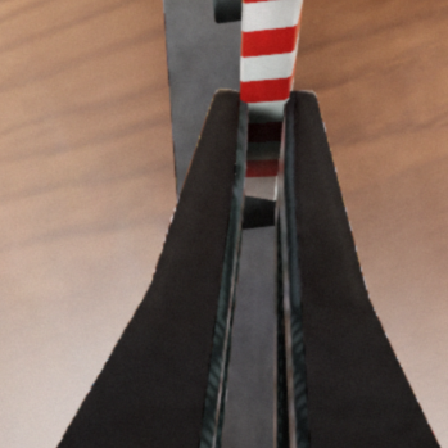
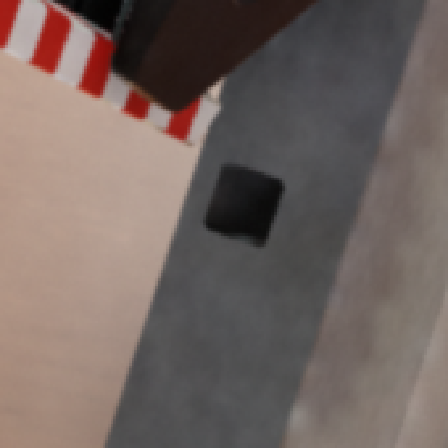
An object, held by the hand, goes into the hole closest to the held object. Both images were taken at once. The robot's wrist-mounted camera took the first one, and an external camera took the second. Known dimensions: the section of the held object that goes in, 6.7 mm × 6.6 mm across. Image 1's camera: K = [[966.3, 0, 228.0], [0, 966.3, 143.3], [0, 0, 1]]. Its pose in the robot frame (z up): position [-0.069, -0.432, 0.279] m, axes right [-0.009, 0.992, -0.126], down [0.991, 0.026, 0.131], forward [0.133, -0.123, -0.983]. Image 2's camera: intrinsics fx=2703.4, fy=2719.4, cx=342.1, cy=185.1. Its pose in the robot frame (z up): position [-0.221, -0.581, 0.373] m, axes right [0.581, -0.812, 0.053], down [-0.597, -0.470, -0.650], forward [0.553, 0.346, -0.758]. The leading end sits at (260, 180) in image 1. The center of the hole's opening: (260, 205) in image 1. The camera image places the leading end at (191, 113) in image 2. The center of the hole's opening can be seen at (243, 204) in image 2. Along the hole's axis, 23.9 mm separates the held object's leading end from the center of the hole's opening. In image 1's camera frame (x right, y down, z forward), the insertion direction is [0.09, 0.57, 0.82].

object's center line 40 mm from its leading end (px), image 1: (271, 37)
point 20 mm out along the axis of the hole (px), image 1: (253, 145)
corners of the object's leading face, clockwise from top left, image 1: (243, 159), (283, 166), (276, 202), (236, 195)
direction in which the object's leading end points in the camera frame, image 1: [-0.01, 0.48, 0.88]
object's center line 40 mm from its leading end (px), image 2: (31, 27)
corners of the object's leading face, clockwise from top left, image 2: (188, 76), (225, 105), (194, 149), (157, 120)
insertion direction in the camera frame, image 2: [0.35, 0.08, 0.93]
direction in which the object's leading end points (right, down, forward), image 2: [0.39, 0.21, 0.90]
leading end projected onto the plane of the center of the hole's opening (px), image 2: (264, 133)
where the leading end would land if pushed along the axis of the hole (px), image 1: (268, 251)
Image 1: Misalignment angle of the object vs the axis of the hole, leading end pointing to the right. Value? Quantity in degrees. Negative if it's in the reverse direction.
-4.9
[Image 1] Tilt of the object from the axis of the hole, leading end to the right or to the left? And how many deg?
left, 4.9 degrees
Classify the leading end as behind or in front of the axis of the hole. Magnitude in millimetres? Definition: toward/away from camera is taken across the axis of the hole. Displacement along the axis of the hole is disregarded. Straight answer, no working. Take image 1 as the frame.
in front, 9.7 mm
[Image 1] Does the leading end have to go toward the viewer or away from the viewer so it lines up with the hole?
away
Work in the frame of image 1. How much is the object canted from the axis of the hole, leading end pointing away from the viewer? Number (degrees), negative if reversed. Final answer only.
6.1
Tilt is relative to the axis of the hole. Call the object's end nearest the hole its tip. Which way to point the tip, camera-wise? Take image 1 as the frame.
Toward the camera.
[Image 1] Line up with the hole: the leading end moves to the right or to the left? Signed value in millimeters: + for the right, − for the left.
-0.5
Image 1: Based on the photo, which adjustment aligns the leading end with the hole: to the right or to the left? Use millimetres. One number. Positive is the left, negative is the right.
0.5
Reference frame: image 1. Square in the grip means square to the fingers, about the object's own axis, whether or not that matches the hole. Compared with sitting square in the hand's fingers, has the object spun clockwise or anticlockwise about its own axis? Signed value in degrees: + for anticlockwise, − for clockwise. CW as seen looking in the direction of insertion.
-7.8
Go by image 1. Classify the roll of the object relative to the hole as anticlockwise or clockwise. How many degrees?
clockwise, 16.3 degrees
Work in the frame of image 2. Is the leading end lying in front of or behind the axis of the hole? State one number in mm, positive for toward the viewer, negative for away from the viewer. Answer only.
0.5
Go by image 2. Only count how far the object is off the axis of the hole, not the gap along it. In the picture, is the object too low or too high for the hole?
It's too high in the picture.
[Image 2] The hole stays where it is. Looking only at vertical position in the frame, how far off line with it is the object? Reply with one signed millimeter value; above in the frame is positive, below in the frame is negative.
+9.7 mm
